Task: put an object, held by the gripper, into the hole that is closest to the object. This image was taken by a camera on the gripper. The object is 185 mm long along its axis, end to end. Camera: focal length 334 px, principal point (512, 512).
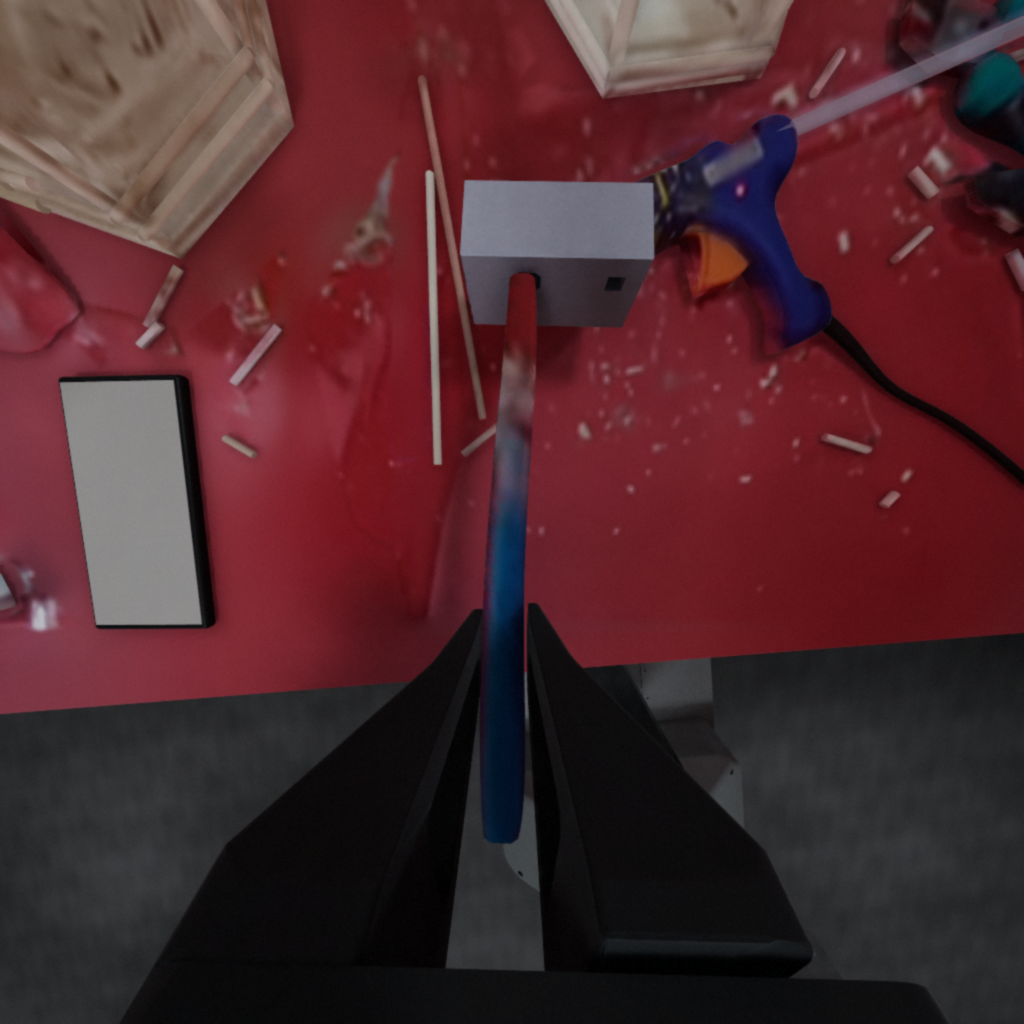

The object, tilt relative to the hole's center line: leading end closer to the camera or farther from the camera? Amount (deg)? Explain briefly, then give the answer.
Leading end at (522, 281)
50 mm back along its center line: (516, 409)
If it were straight, that would be at (517, 409)
The difference has a component of 0.2 px closer to the camera
At about 1.2 px/mm, that's 0.2 / 1.2 = 0.2 mm
Its rear end leans asin(0.2 / 50) = 0° that way
Answer: 0 degrees

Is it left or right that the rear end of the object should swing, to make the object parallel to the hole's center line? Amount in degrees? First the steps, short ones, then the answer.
Leading end at (522, 281)
50 mm back along its center line: (516, 409)
If it were straight, that would be at (517, 409)
The difference has a component of 0.3 px left
At about 2.83 px/mm, that's 0.3 / 2.83 = 0.1 mm
Its rear end leans asin(0.1 / 50) = 0° that way
Answer: 0 degrees

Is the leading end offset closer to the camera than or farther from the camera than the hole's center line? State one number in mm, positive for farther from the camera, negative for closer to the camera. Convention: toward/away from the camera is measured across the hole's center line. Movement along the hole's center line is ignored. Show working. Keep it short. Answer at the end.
Leading end at (522, 281), hole at (526, 282)
Gap along the axis ≈ 5.7 mm
Pushed straight in, it lands at (522, 267)
Its miss has a component of 14.3 px closer to the camera
Scale that way ≈ 2.15 px/mm
Offset = 14.3 / 2.15 = 6.7 mm
Answer: -6.7

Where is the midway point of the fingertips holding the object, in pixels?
(505, 620)

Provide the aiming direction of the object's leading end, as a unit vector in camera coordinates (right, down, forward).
[0.04, -0.99, 0.13]

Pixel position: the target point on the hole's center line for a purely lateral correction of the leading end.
(526, 295)
